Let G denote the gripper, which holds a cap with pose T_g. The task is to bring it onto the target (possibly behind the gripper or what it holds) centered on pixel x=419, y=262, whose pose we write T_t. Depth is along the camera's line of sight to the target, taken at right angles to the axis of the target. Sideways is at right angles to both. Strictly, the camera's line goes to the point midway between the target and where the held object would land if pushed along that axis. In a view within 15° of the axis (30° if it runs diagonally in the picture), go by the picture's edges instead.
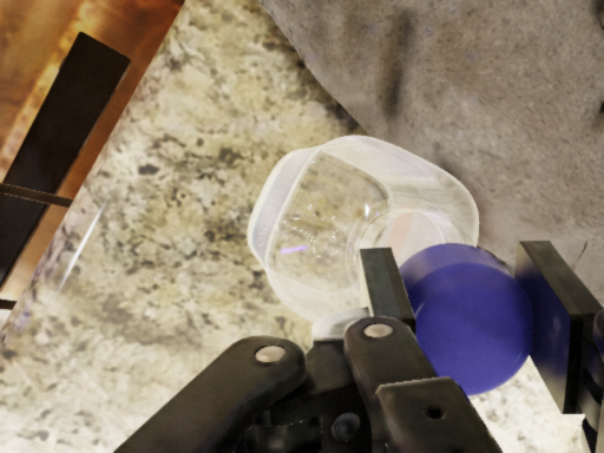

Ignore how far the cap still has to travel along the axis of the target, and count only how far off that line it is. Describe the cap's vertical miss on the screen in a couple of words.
Too far down
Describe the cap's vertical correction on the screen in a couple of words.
Move it up
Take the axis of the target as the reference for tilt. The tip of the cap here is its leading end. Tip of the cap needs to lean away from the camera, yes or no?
No
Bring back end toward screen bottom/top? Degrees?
Toward screen top, 11°
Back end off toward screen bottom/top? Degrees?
Toward screen bottom, 11°
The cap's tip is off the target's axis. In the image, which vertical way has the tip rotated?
Up
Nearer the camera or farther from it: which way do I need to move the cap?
Nearer the camera.
